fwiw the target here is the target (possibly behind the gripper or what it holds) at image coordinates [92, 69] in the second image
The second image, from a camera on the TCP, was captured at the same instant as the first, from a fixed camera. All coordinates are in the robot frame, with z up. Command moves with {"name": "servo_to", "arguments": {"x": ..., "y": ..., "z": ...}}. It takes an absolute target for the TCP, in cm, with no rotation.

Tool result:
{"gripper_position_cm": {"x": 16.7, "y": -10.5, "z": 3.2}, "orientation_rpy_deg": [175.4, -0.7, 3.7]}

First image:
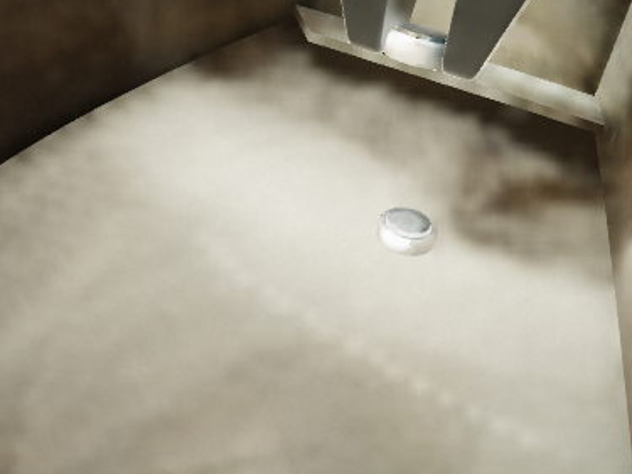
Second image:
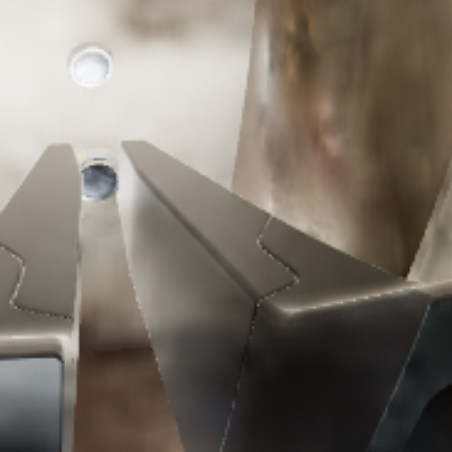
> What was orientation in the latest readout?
[175.4, -0.7, 3.7]

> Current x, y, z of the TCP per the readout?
{"x": 16.7, "y": -10.5, "z": 3.2}
